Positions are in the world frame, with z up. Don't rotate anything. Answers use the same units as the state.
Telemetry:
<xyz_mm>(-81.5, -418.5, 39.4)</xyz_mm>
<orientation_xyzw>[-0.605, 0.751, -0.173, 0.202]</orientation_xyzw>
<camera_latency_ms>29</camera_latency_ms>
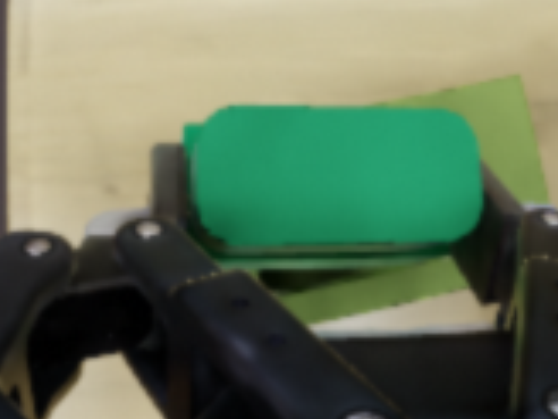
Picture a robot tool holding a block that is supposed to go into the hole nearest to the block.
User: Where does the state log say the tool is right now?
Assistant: (-81.5, -418.5, 39.4)
